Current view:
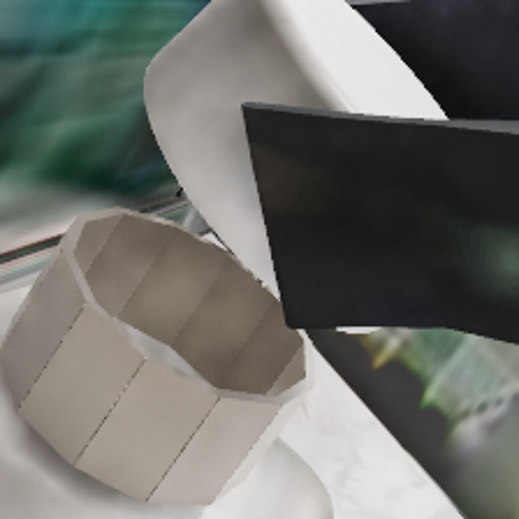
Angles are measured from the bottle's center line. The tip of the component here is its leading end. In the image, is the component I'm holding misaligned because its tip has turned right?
No
